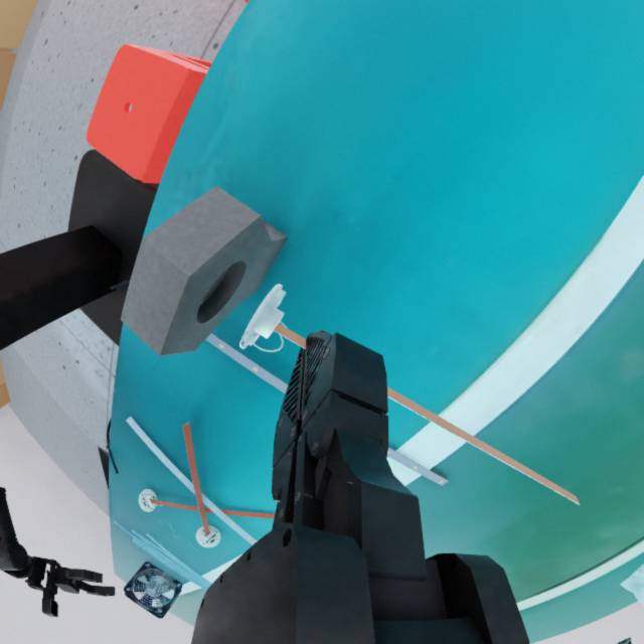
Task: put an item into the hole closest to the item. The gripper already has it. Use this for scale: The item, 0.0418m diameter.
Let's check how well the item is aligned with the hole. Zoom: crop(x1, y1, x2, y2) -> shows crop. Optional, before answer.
crop(120, 160, 480, 520)
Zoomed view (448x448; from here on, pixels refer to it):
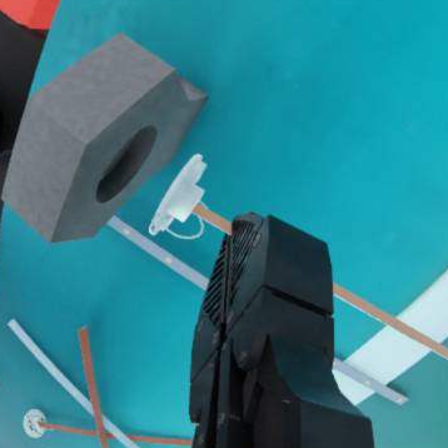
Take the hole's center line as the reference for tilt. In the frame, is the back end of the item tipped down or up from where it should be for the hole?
up
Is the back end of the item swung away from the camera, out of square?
Yes
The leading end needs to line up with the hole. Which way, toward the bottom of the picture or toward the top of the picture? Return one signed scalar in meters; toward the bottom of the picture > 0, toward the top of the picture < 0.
0.003
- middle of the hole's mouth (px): (127, 164)
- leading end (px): (173, 193)
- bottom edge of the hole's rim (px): (99, 203)
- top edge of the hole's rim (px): (156, 127)
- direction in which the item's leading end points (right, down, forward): [-0.85, -0.52, -0.04]
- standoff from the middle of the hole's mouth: 0.025 m
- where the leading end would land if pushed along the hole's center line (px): (131, 161)
